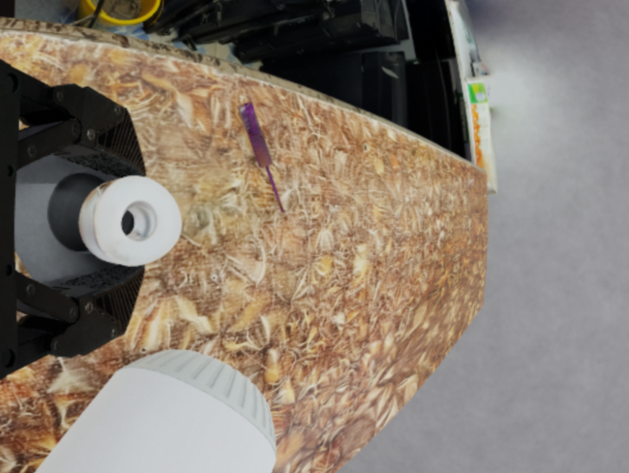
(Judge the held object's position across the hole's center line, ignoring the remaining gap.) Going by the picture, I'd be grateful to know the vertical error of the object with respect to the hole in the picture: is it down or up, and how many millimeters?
Down, 6.5 mm
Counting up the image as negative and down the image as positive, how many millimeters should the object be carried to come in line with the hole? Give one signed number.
-6.5 mm
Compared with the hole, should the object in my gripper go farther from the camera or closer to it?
It should go closer to the camera.
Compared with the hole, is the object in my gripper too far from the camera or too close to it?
It's too far from the camera.
